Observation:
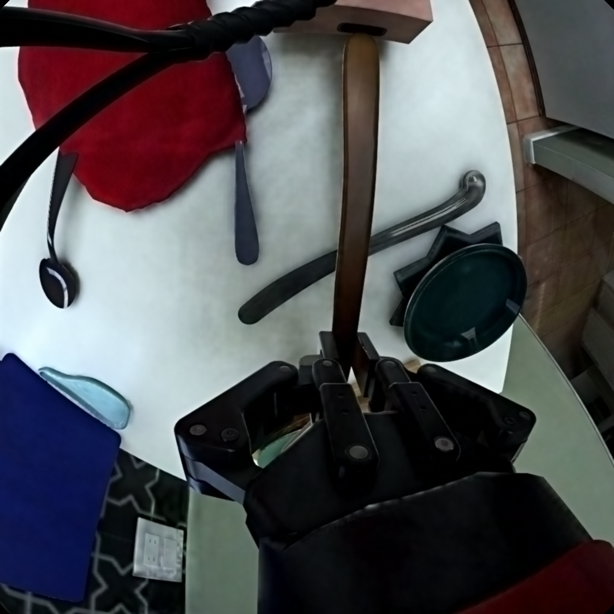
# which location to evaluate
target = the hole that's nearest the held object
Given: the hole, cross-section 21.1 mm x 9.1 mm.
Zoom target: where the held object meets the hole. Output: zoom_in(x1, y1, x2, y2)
zoom_in(290, 0, 450, 160)
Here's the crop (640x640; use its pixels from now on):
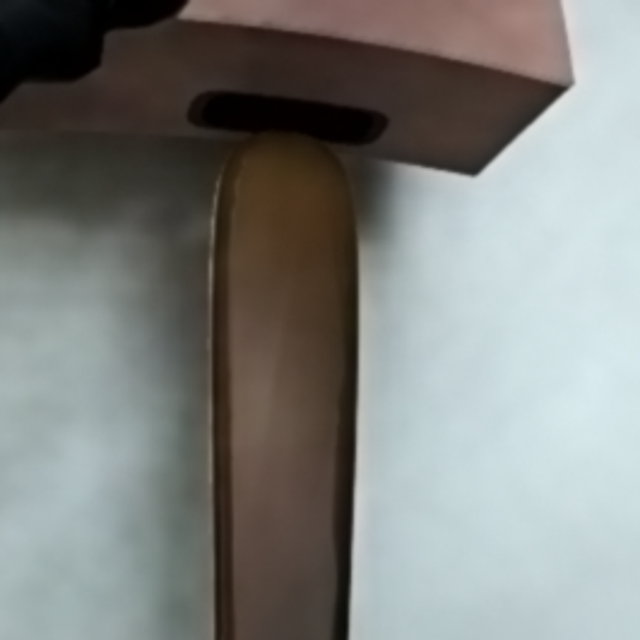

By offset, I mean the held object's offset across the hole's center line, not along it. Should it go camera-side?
Yes.

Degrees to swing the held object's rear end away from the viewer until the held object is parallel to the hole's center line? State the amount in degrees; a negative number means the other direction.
+1

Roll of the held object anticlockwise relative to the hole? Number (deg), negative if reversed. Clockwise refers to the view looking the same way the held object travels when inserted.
+2

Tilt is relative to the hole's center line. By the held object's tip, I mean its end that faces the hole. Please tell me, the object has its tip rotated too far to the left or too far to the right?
Too far to the right.

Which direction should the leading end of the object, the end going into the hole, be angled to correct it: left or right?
left

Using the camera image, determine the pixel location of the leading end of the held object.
(288,136)

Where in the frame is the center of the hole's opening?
(288,117)

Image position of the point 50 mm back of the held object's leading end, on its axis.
(275,474)

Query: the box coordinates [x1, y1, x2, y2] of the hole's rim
[202, 94, 373, 141]

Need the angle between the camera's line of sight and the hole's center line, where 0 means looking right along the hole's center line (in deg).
59°

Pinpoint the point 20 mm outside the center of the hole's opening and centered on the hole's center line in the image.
(296,245)

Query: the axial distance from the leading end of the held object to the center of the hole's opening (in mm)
1.0 mm

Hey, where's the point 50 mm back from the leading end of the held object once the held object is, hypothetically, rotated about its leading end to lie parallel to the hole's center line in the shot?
(304,477)
